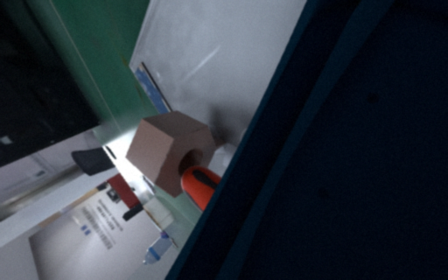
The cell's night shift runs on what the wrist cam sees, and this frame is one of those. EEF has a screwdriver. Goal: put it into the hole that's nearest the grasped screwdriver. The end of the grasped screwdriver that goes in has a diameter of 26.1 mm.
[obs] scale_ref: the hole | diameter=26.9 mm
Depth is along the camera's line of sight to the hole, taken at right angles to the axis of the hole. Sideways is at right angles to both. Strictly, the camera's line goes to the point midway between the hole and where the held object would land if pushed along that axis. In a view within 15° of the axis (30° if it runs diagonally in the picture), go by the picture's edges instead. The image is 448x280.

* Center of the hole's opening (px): (191, 162)
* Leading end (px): (188, 173)
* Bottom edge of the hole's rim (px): (180, 176)
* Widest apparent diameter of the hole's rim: 34 px
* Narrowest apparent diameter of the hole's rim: 18 px
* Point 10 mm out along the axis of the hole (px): (200, 168)
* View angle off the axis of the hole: 57 deg
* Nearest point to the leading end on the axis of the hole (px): (194, 165)
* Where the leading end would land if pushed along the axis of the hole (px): (184, 171)
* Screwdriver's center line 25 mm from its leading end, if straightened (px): (212, 191)
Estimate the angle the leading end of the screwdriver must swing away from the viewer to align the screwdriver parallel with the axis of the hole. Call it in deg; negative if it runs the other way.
-5
